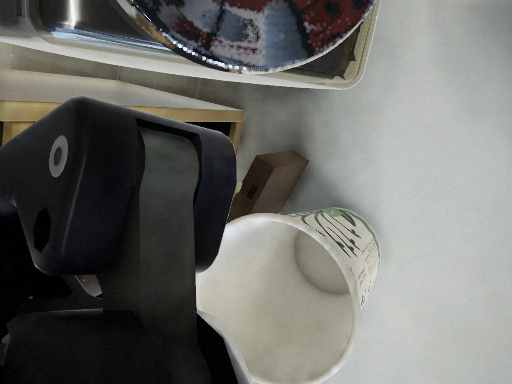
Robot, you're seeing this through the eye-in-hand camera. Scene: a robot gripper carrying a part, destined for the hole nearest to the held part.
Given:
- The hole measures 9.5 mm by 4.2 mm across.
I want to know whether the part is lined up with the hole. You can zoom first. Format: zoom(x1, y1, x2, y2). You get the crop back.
zoom(210, 130, 310, 230)
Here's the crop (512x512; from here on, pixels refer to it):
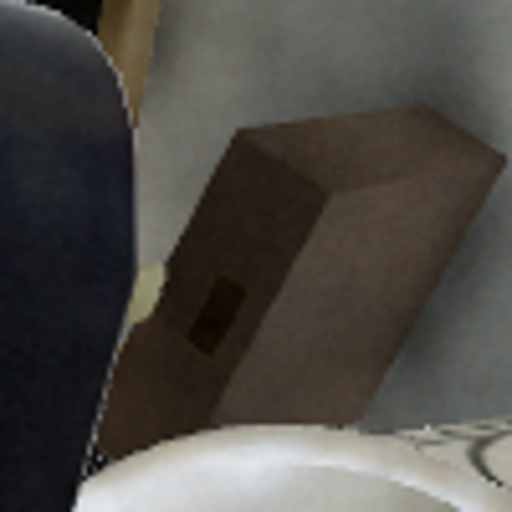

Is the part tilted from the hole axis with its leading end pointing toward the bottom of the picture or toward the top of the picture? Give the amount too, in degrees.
Unclear from this view: probably between 37° up and 9° down. A closer look or another angle would help.

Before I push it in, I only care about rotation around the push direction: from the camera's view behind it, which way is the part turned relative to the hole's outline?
Counterclockwise

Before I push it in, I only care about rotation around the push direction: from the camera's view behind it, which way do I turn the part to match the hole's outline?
Clockwise

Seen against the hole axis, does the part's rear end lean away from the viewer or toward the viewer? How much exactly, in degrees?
Unclear from this view: somewhere between 37° toward and 8° away. I'd look again from closer, or from another side.

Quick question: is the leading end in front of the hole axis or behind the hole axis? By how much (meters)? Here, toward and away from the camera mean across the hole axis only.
0.0021 m in front
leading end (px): (155, 288)
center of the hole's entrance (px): (216, 315)
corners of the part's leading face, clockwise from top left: (159, 258), (170, 263), (152, 317), (142, 312)
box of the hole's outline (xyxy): [184, 271, 249, 359]
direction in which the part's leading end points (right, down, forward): [0.44, -0.12, 0.89]
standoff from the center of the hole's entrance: 0.0167 m
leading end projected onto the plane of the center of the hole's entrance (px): (221, 272)
